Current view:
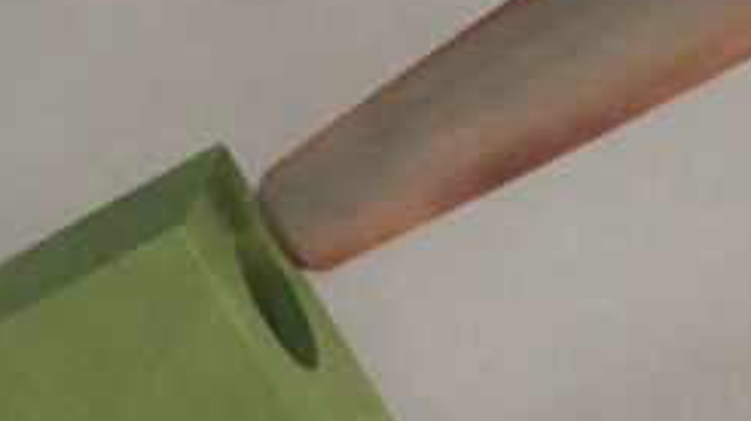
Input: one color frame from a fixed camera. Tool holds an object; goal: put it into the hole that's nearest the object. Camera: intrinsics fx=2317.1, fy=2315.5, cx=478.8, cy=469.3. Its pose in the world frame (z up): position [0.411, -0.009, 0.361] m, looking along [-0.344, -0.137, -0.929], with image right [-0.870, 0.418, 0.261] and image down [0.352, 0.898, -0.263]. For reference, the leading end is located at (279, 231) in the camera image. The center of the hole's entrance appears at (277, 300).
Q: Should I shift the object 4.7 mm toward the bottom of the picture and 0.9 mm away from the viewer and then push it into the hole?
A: Not yet. Swing the object's tail end 2° toward the bottom of the picture and 4° toward the viewer, pivoting on its leading end. Then make that move, and push it straight in.
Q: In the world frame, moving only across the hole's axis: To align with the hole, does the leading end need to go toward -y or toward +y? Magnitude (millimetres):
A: 4.3 mm +y
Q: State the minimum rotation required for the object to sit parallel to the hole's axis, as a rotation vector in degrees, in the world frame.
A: [-2, 3, -3]
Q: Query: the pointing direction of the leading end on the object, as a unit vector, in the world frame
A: [0.86, 0.06, -0.50]
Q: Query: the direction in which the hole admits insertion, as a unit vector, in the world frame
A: [0.84, 0.00, -0.54]
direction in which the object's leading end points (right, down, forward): [-0.86, 0.49, 0.16]
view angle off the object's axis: 79°
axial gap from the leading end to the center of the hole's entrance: 3.1 mm
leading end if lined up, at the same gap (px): (309, 282)
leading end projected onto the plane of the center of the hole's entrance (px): (246, 249)
